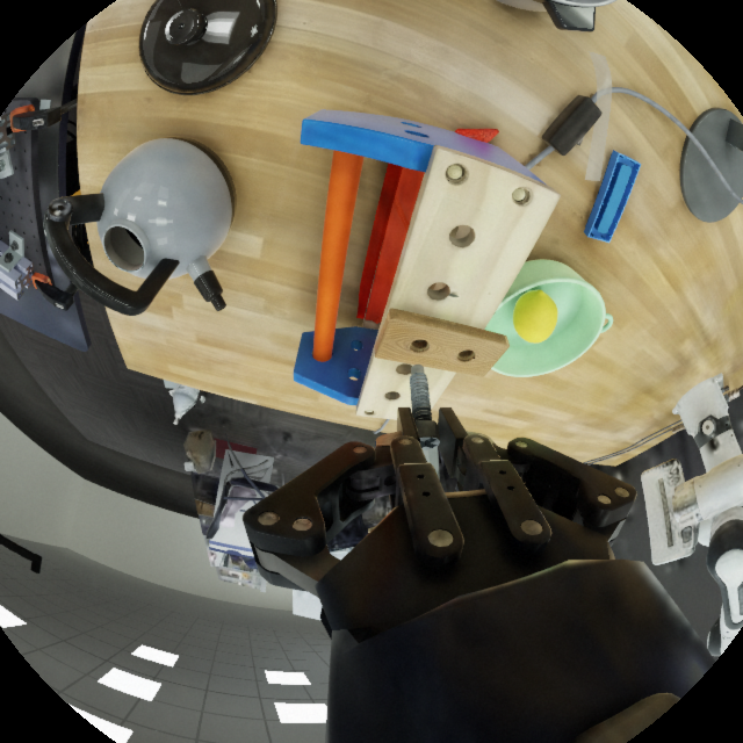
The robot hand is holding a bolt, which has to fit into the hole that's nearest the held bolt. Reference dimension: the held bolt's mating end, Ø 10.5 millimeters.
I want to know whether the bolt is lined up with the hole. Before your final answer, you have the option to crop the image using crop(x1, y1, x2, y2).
crop(370, 330, 490, 450)
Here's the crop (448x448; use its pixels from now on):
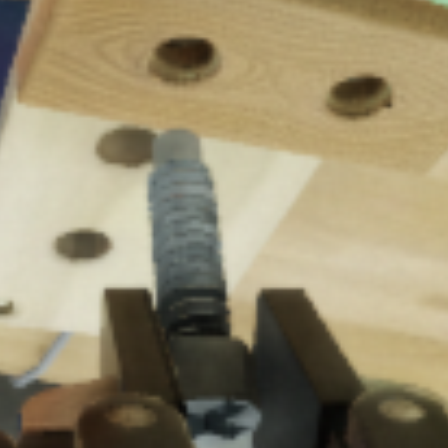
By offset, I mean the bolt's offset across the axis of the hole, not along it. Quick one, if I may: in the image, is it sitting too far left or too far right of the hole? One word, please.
left
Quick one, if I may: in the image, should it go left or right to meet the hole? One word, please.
right
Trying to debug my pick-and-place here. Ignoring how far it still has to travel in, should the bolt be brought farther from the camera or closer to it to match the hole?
Farther
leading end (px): (176, 142)
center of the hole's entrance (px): (184, 62)
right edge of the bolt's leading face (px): (200, 140)
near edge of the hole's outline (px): (182, 38)
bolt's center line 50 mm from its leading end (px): (201, 410)
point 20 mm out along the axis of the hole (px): (192, 151)
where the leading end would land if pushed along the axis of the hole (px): (168, 56)
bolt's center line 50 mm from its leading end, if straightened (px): (194, 414)
